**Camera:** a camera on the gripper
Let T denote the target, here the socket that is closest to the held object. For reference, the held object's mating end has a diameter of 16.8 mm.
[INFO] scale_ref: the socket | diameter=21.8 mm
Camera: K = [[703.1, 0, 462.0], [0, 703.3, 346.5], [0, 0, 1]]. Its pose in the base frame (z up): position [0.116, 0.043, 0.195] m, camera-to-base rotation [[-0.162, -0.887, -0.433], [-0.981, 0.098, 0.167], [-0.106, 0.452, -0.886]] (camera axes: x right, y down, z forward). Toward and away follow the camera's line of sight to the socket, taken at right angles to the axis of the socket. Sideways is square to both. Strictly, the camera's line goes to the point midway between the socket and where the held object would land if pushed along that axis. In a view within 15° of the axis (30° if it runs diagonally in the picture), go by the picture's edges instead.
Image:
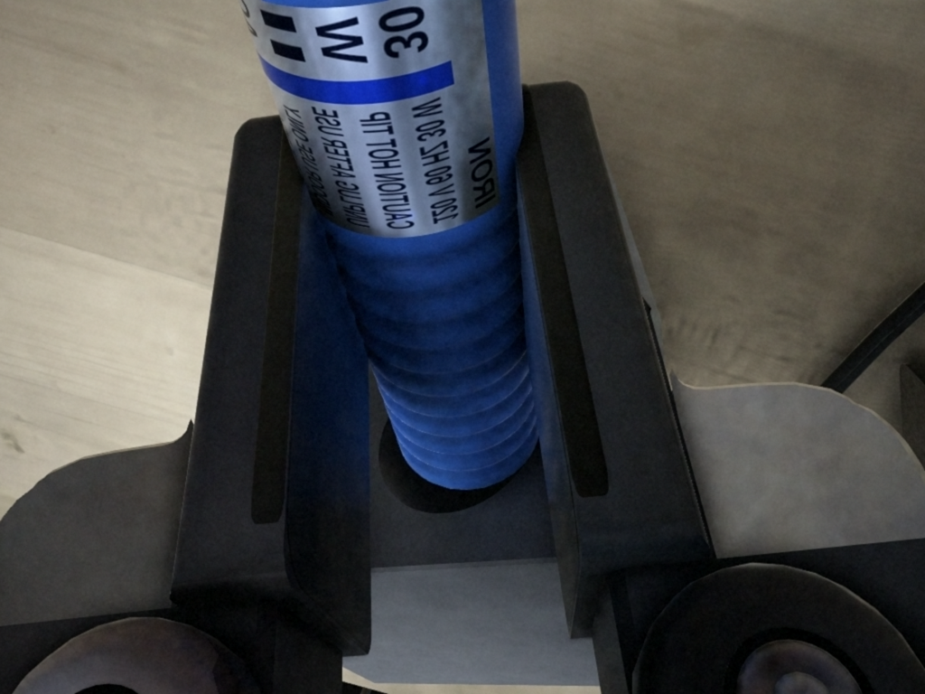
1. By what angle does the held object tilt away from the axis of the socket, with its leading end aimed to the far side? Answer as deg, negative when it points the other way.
10
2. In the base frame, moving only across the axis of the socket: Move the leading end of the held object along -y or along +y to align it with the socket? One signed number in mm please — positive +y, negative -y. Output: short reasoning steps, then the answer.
Move right ≈ -1.4 mm, along [0.40, -0.81, -0.43]
Move to the far side ≈ 3.5 mm, along [0.23, 0.54, -0.81]
y: -1.4 × -0.81 + 3.5 × 0.54 = 3.0 mm
Answer: 3.0
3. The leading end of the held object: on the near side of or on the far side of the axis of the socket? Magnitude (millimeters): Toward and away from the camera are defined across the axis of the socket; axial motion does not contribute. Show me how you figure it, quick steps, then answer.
Leading end at (468, 427), socket at (456, 430)
Gap along the axis ≈ 3.1 mm
Pushed straight in, it lands at (479, 440)
Its miss has a component of 22.1 px to the near side
Scale that way ≈ 6.38 px/mm
Offset = 22.1 / 6.38 = 3.5 mm
Answer: near side, 3.5 mm
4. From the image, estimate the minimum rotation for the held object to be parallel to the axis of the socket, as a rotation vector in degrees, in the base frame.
[-7, 0, 16]
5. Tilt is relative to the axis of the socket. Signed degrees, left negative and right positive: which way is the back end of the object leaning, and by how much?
+14°
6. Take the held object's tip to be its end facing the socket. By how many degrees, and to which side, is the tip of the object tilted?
14° to the left
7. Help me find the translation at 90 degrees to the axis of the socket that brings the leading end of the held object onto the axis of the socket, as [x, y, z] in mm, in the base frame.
[0.2, 3.0, -2.2]
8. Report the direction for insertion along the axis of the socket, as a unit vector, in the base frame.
[-0.89, -0.22, -0.40]
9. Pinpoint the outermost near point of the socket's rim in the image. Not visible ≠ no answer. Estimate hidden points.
(502, 488)
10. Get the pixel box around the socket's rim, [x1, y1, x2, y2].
[379, 358, 539, 512]
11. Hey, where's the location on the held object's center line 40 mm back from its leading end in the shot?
(409, 132)
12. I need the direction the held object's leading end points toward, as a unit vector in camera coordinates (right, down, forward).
[0.12, 0.63, 0.77]
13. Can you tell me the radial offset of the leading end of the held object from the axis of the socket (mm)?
3.7 mm
